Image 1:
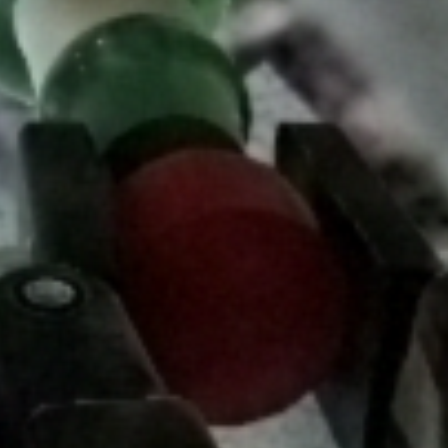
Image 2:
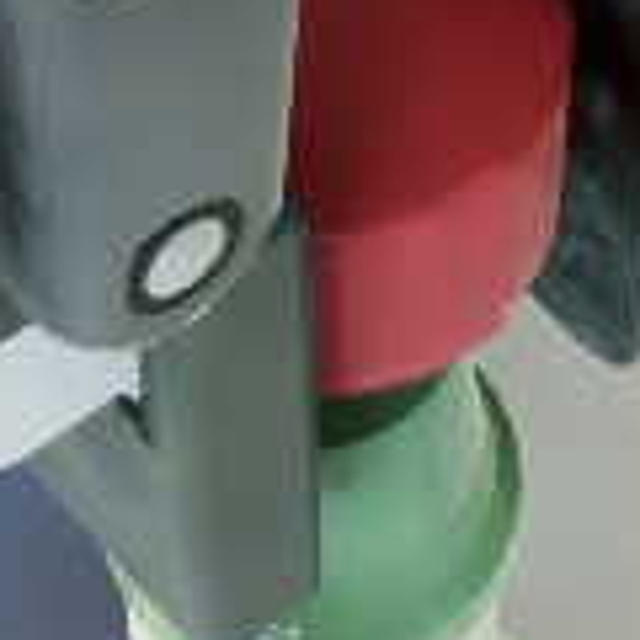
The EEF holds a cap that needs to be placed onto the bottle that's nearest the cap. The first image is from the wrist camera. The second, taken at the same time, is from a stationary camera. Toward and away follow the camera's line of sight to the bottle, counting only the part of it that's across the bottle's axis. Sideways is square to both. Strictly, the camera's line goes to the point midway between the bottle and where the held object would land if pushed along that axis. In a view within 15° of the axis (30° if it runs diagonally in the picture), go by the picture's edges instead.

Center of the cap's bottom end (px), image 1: (198, 250)
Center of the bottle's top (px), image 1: (171, 188)
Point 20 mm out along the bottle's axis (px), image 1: (205, 276)
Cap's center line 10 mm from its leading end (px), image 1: (217, 297)
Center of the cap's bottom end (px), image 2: (329, 201)
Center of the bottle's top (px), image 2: (300, 311)
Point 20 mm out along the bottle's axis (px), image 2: (290, 95)
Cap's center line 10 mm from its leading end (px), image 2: (323, 85)
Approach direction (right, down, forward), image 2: [0.11, 0.56, 0.82]
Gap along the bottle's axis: 11 mm
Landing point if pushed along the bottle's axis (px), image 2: (332, 319)
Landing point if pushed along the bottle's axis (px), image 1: (179, 201)
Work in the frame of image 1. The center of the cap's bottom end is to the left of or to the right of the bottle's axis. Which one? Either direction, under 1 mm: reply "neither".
neither
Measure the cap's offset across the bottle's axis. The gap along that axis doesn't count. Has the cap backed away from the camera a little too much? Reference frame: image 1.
Yes
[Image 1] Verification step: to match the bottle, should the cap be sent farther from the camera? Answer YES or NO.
NO
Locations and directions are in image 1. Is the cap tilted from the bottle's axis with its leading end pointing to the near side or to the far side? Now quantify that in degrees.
0.6 degrees to the far side
